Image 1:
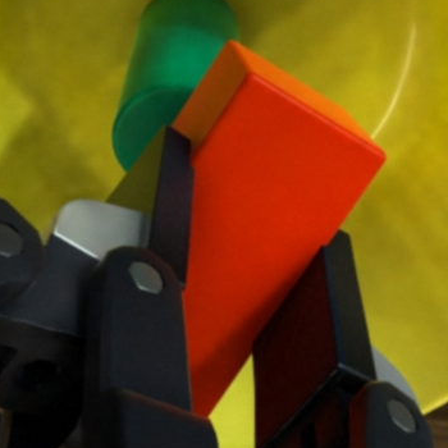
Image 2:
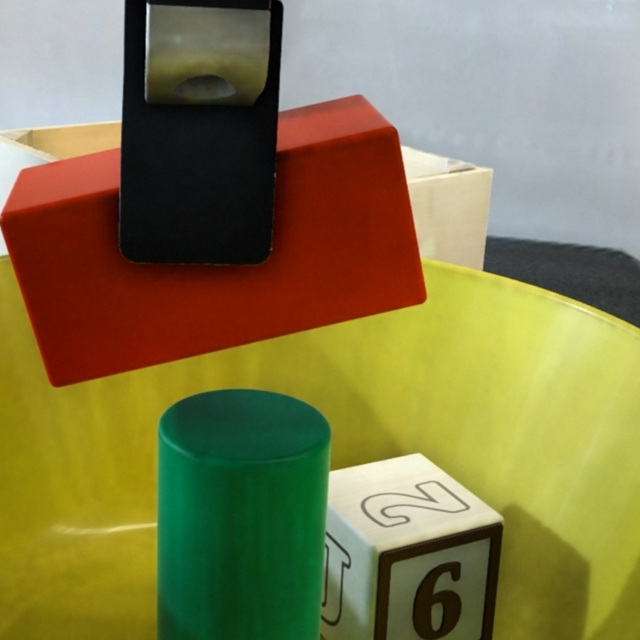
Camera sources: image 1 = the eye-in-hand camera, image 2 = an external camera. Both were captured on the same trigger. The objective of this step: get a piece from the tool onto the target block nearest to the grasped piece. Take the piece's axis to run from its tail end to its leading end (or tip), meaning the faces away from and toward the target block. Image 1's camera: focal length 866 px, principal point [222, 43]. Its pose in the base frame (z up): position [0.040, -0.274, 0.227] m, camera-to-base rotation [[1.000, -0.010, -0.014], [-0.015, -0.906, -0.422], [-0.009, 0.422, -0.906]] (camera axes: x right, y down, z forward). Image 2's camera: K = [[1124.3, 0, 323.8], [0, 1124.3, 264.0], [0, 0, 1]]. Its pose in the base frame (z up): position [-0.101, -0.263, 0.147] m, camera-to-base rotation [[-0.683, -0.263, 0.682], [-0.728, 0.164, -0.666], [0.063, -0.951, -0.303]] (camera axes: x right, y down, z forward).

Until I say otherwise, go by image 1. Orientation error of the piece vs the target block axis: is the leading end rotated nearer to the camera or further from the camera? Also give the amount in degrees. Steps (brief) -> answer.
Leading end at [206, 195]
20 mm back along its center line: [218, 237]
If it were straight, that would be at [203, 259]
The difference has a component of 20.3 px nearer to the camera
At about 4.47 px/mm, that's 20.3 / 4.47 = 4.5 mm
Its tail end leans asin(4.5 / 20) = 13° that way, so its leading end points further from the camera
Answer: further, 13 deg

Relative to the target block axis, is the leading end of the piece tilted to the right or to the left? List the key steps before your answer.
Leading end at [206, 195]
20 mm back along its center line: [218, 237]
If it were straight, that would be at [203, 259]
The difference has a component of 12.7 px to the right
At about 5.54 px/mm, that's 12.7 / 5.54 = 2.3 mm
Its tail end leans asin(2.3 / 20) = 7° that way, so its leading end points to the left
Answer: left

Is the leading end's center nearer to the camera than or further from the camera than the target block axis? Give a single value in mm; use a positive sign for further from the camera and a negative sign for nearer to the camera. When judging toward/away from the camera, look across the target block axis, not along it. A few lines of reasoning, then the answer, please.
Image 1: leading end at [206, 195], target block at [176, 142]
Image 2: leading end at [237, 317], target block at [245, 421]
Let g be the gap along the axis, d the offset away from image 1's camera, and s the offset to the right in image 1
s ≈ 7.1 mm
In image 1 it looks 9.9 mm out along the axis: 0.53 g + 0.85 d - 0.03 s = 9.9
In image 2 it looks 17.1 mm out along the axis: 0.9 g + 0.25 d + 0.36 s = 17.1
Solving: g = 15.5 mm, d = 2.2 mm
Answer: +2.2

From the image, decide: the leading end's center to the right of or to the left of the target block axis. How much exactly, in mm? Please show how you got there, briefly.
Leading end at [206, 195], target block at [176, 142]
Gap along the axis ≈ 15.6 mm
Pushed straight on, it lands at [208, 153]
Its miss has a component of 32.5 px to the right
Scale that way ≈ 4.59 px/mm
Offset = 32.5 / 4.59 = 7.1 mm
Answer: right, 7.1 mm

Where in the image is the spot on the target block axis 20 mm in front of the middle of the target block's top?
[170, 196]

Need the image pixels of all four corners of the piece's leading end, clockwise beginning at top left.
[227, 35], [346, 109], [186, 343], [67, 281]

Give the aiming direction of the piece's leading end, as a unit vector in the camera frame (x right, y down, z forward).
[-0.12, -0.21, 0.97]

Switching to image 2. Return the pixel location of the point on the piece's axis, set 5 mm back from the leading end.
[230, 289]

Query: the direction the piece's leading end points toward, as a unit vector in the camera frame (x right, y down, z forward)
[0.19, 0.92, 0.34]

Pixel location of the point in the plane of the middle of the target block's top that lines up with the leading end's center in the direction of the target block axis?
[233, 403]
